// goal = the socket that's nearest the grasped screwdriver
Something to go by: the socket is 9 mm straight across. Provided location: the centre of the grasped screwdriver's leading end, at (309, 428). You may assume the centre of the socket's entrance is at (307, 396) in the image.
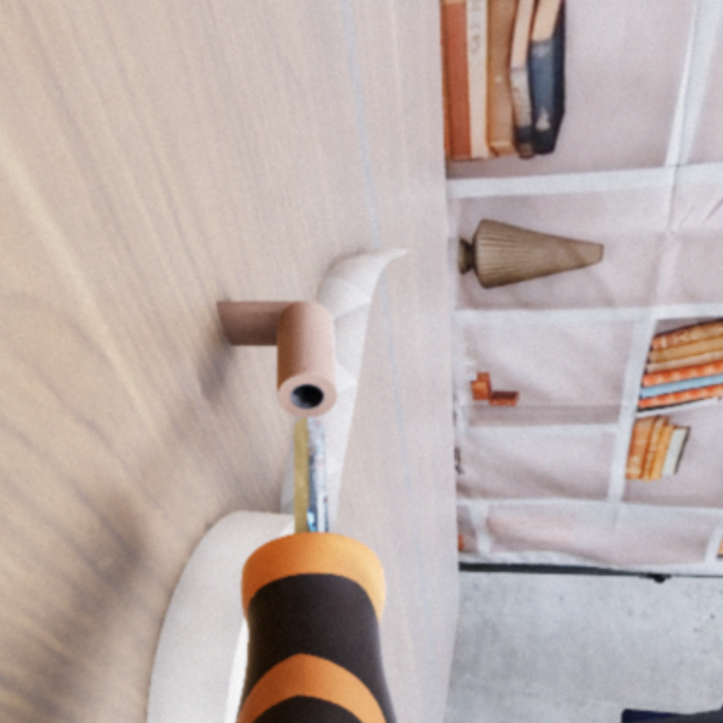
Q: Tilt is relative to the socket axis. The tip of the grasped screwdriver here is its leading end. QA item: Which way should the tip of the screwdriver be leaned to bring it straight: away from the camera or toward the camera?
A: The tip should be leaned 5° toward the camera.

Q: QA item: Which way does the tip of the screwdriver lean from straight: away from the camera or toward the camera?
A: The tip leans 5° away from the camera.
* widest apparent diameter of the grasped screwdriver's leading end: 30 px
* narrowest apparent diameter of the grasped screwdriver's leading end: 23 px
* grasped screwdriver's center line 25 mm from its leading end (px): (310, 495)
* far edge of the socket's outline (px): (307, 408)
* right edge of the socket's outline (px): (323, 396)

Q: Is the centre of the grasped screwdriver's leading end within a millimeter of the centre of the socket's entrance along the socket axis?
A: no
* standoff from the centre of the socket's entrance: 12 mm
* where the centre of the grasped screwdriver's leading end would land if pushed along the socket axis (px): (308, 398)
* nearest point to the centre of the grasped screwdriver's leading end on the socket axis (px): (307, 427)
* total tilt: 5 degrees
